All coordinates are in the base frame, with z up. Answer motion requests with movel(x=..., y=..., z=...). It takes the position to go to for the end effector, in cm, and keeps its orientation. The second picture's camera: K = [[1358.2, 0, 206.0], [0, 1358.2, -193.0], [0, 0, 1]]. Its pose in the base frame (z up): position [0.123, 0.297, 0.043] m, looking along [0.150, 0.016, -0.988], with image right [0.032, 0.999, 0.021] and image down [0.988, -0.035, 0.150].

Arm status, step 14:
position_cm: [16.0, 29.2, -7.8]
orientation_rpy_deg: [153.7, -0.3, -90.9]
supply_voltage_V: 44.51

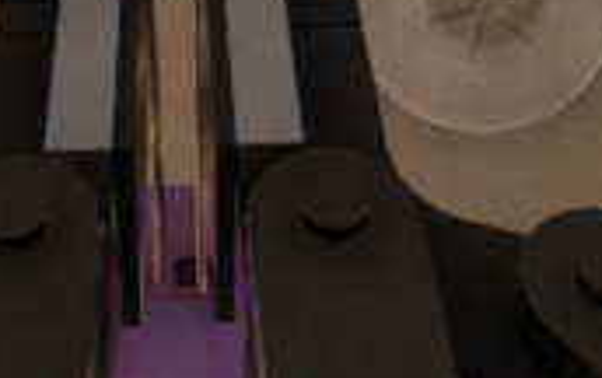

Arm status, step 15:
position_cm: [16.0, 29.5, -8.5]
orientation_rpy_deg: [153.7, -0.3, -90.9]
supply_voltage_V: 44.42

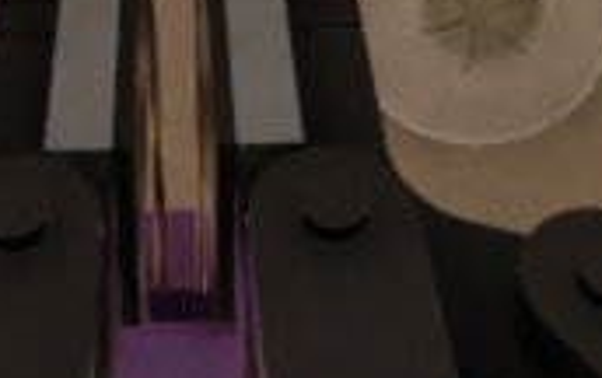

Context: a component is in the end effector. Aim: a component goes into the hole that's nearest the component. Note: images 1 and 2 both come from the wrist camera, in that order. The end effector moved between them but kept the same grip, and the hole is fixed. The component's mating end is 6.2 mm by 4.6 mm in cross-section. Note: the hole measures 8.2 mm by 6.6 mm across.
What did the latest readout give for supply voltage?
44.42 V
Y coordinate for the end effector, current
29.5
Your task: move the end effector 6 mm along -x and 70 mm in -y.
movel(x=15.4, y=22.5, z=-8.5)
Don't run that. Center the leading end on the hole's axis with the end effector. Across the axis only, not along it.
movel(x=16.0, y=29.5, z=-8.2)
